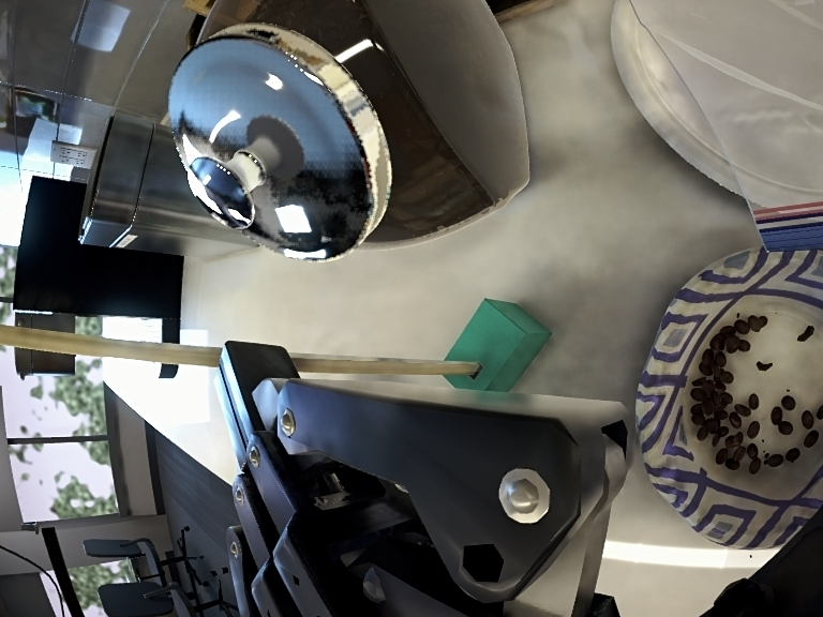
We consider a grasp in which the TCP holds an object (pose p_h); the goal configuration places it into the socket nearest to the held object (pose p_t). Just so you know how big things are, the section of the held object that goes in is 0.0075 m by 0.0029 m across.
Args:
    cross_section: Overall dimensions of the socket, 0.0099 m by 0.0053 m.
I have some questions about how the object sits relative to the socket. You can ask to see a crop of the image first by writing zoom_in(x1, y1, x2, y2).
zoom_in(430, 300, 540, 410)
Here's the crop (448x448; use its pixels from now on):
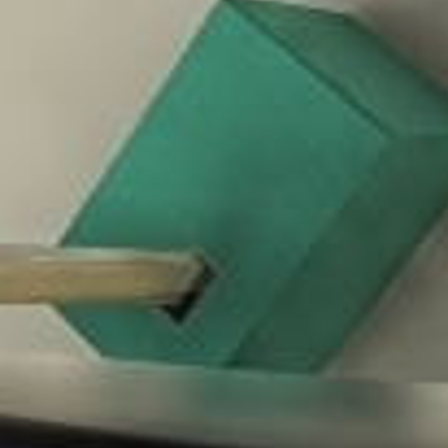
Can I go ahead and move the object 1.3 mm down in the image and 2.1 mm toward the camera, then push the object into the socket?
Not yet. That move goes the wrong way. Swing the object's back end 4.9° down in the image and 3.9° toward the camera, pivoting on its leading end. Move the object 1.3 mm down in the image and 2.1 mm away from the camera. Then guide it straight in.
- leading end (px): [183, 278]
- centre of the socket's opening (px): [185, 287]
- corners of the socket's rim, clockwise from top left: [191, 248], [218, 273], [179, 327], [153, 302]
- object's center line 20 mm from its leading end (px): [93, 277]
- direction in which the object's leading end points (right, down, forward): [0.68, 0.12, 0.72]
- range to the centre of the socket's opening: 22.0 cm
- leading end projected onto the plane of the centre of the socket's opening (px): [197, 276]
